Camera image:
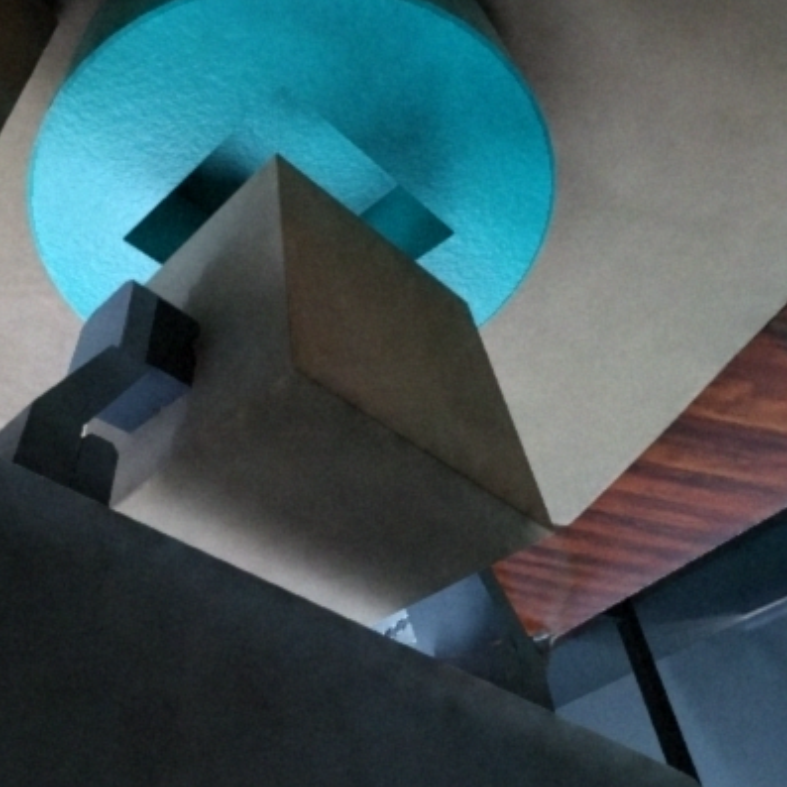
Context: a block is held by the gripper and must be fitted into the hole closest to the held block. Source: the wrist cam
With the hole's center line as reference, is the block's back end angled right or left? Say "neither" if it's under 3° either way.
neither

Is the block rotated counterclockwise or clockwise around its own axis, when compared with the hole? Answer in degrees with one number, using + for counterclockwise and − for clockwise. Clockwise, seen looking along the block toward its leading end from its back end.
1

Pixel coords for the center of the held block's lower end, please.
[286, 310]

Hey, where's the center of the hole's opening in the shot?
[286, 236]

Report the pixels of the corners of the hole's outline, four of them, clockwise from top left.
[120, 239], [282, 83], [456, 233], [289, 348]

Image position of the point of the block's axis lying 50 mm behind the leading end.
[303, 496]

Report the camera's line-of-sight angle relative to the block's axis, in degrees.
41°

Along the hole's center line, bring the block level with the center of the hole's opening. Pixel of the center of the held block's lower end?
[283, 237]
